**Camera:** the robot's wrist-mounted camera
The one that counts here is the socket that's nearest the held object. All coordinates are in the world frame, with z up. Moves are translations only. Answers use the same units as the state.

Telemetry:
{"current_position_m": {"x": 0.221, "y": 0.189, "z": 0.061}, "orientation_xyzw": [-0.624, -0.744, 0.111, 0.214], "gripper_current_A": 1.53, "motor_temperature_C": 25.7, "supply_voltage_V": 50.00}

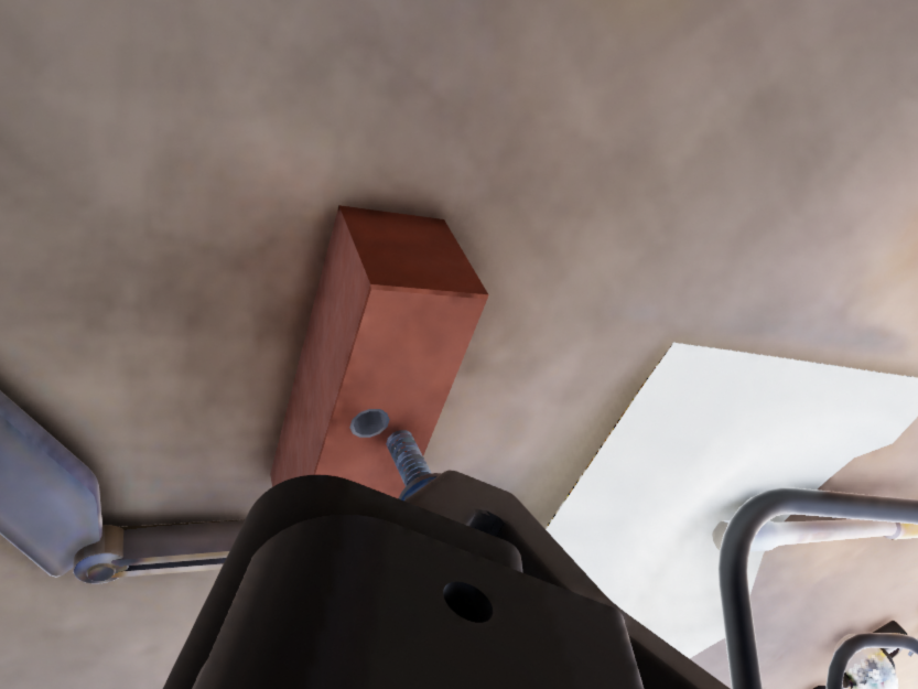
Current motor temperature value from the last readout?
25.7 C
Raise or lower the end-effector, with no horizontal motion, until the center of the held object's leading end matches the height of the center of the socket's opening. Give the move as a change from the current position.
{"x": 0.000, "y": 0.000, "z": -0.002}
